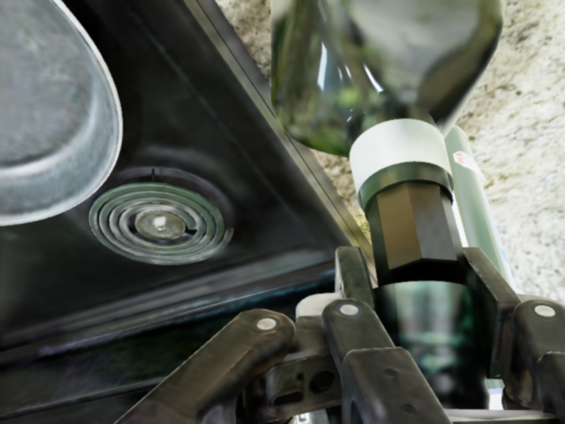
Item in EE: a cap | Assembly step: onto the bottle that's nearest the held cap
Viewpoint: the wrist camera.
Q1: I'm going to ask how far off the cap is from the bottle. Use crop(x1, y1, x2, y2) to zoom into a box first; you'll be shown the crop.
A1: crop(290, 190, 500, 400)
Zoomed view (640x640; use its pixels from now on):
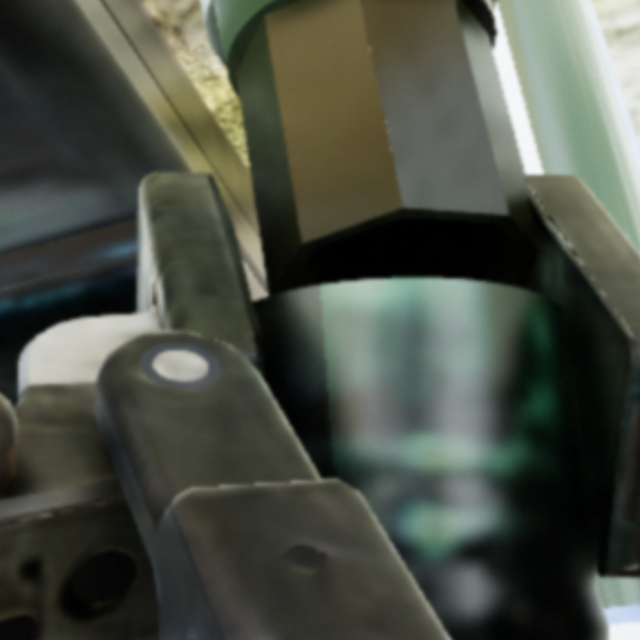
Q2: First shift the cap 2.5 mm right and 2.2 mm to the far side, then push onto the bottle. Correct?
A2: No. Tilt the cap's back end 6° right and 12° to the near side, pivoting on its leading end. Then make that move, and push it straight on.
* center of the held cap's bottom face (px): (387, 327)
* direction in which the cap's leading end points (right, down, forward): [0.02, -0.91, 0.41]
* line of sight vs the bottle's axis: 61°
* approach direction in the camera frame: [-0.02, -0.79, 0.61]
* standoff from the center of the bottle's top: 5.7 mm
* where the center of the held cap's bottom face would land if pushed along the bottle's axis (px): (376, 273)
